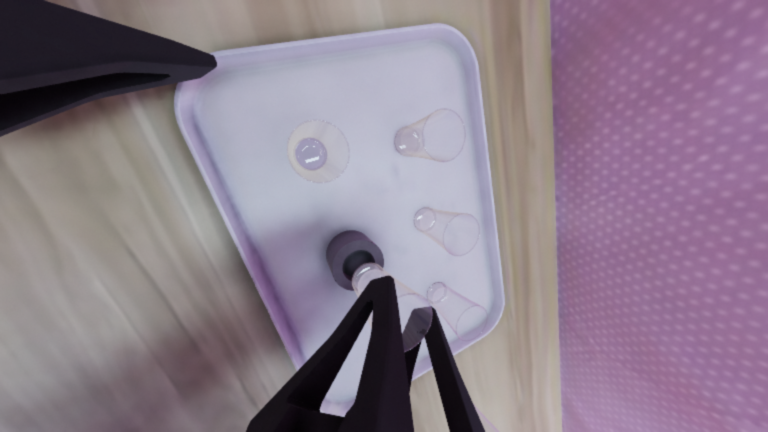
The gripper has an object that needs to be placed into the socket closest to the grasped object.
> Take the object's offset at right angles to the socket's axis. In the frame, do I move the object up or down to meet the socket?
up
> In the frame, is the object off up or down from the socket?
down
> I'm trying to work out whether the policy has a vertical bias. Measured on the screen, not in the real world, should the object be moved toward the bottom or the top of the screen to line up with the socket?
Top
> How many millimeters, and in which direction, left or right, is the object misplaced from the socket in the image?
2 mm, right
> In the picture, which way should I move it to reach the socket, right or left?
left
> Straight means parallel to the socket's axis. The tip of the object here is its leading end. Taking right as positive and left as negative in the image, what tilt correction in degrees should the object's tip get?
2°
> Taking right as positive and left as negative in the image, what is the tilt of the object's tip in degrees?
-2°
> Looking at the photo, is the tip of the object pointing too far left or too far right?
It's pointing too far left.
